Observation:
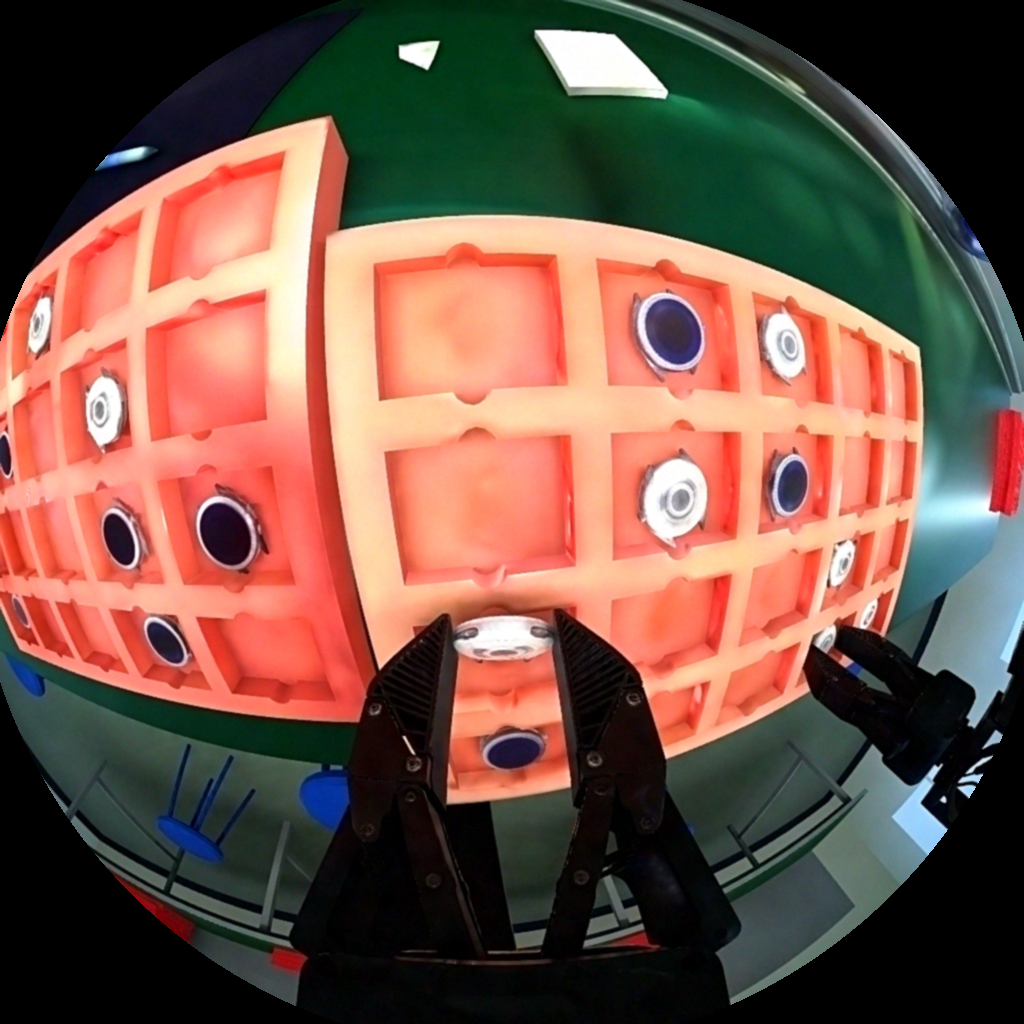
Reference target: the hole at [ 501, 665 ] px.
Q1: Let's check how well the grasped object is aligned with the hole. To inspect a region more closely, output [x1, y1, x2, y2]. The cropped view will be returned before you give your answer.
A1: [240, 380, 690, 830]
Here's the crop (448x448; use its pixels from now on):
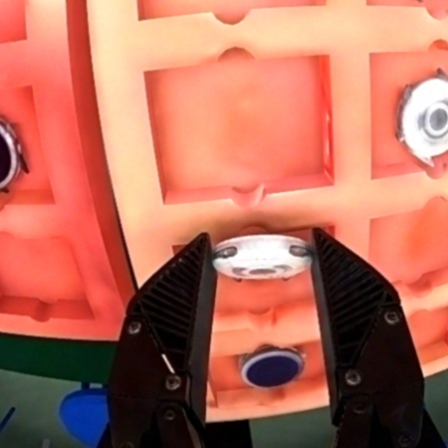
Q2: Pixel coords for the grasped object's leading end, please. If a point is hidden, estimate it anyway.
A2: (262, 248)
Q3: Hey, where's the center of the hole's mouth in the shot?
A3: (259, 284)
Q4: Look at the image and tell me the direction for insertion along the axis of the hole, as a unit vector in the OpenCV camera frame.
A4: [-0.16, -0.25, 0.95]
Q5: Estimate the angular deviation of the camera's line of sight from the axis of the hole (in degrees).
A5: 39
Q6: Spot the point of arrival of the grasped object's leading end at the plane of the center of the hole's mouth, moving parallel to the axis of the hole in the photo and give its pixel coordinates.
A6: (256, 228)
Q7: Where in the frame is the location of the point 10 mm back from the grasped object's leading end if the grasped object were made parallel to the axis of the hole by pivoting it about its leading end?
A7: (265, 261)
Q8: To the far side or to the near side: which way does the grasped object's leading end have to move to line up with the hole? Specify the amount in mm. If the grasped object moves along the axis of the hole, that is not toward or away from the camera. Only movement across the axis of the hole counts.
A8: 33.5 mm to the far side
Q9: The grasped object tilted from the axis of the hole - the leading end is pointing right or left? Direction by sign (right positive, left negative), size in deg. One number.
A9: +11
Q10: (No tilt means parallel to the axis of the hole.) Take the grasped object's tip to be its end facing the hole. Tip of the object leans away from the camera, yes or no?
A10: No
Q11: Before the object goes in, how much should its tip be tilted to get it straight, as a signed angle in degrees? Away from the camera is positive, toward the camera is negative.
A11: +38°
